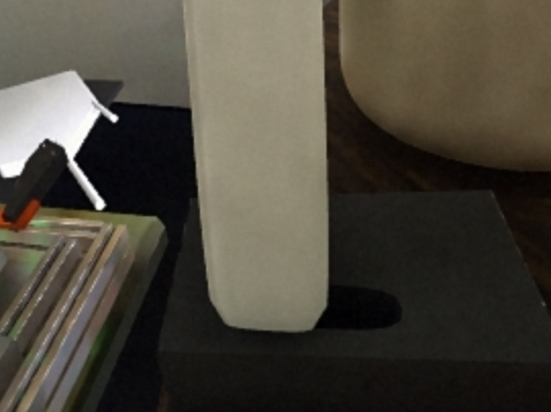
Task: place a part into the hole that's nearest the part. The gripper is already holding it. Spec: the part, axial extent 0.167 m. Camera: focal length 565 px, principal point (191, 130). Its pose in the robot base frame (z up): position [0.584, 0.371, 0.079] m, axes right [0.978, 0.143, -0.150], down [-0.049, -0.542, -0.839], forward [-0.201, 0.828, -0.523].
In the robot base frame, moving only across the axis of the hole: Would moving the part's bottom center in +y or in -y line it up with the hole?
+y

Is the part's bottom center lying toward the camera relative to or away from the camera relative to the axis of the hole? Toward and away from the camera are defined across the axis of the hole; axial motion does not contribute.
Toward

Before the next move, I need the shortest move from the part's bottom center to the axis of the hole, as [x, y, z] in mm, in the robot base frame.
[7.6, 4.0, 0.0]

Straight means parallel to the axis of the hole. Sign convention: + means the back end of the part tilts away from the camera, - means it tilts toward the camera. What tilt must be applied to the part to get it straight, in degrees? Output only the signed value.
+3.2

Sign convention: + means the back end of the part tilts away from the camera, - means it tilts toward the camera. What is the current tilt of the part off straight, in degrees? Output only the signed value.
-3.2

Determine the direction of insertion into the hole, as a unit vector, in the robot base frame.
[0.00, 0.00, -1.00]

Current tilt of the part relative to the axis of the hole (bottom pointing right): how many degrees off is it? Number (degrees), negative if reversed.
-2.4

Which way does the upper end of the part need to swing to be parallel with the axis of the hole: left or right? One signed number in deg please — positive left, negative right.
2.4
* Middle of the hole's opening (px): (325, 306)
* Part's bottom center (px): (268, 322)
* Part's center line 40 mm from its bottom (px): (253, 56)
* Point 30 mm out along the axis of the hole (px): (318, 122)
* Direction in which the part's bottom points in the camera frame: [0.11, 0.81, 0.57]
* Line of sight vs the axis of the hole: 40.3°
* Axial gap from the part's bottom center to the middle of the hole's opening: 0.14 cm
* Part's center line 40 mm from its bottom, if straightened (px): (235, 47)
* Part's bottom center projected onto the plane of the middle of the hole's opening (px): (269, 329)
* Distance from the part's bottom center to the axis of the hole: 0.86 cm
